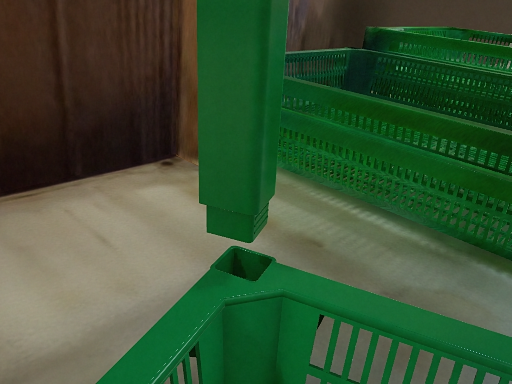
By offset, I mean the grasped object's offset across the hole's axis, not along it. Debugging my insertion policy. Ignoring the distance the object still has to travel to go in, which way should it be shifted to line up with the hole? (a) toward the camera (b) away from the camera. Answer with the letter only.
b

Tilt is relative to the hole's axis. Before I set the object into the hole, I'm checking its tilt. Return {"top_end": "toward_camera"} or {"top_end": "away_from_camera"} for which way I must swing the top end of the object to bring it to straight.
{"top_end": "away_from_camera"}

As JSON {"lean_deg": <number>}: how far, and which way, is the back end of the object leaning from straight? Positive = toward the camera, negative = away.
{"lean_deg": 2}

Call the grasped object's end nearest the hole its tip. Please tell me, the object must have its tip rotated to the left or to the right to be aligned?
To the left.

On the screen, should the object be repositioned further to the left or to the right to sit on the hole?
It should be repositioned further to the right.
